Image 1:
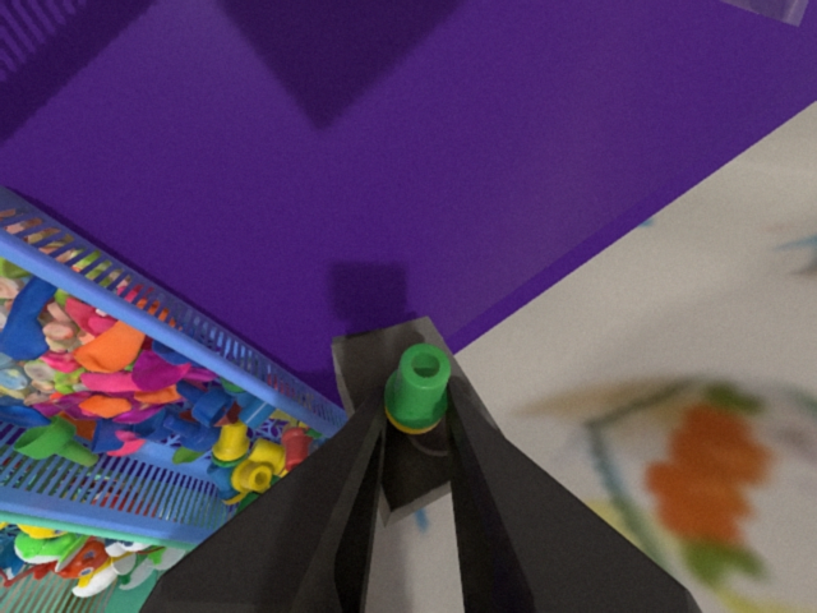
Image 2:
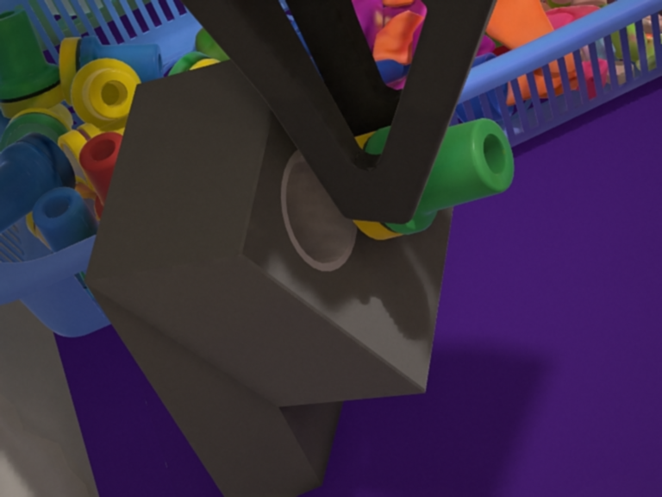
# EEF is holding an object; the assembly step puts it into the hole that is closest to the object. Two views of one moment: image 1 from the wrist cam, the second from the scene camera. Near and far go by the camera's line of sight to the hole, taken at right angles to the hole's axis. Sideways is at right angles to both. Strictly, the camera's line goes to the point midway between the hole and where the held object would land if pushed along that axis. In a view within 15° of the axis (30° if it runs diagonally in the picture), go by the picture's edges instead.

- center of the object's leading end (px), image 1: [414, 403]
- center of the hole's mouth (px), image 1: [436, 419]
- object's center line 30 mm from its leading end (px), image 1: [424, 366]
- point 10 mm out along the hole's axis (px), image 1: [441, 408]
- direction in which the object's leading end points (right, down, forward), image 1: [-0.09, 0.61, 0.78]
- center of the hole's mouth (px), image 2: [320, 207]
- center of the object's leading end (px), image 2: [370, 188]
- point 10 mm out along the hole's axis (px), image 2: [359, 200]
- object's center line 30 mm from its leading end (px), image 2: [489, 155]
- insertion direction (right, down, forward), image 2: [-0.81, 0.13, 0.58]
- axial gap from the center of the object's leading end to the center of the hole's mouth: 6.7 mm
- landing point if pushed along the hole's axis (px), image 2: [344, 193]
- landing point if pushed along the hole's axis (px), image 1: [412, 410]
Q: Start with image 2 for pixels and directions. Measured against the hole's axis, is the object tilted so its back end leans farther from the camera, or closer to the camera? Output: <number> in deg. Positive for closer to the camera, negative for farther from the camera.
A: 1
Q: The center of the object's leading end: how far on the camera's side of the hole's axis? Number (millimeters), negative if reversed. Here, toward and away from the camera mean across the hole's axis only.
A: -9.7
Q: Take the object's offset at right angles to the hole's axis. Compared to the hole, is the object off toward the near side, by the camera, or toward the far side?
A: Toward the far side, 9.7 mm.
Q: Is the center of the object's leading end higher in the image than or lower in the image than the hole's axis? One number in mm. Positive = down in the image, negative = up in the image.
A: -2.1
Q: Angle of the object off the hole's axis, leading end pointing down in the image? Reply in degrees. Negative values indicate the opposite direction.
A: 4
